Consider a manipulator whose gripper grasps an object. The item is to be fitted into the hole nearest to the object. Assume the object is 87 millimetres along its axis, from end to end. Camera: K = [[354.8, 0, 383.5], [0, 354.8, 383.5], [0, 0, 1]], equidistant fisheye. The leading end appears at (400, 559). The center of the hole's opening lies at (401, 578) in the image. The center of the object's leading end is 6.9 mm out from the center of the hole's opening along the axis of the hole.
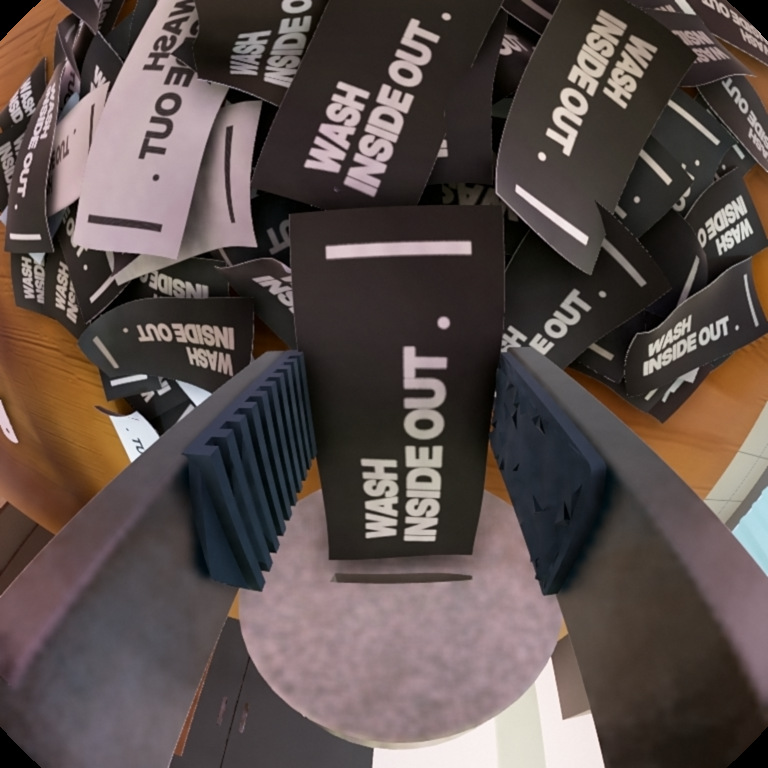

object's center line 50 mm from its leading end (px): (398, 393)
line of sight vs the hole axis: 31°
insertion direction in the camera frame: [0.02, 0.89, 0.46]
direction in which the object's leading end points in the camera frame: [0.03, 0.93, 0.36]
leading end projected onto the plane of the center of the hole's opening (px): (400, 571)
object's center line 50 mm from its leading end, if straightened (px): (402, 406)

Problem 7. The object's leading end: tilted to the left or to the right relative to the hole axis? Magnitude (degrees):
right, 1°

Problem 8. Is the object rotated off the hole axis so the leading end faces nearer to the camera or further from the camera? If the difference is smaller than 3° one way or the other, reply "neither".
nearer

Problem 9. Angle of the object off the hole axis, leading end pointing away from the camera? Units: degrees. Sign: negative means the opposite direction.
-7

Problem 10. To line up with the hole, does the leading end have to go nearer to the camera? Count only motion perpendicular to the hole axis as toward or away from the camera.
yes
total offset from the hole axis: 2.4 mm
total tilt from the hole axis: 7°
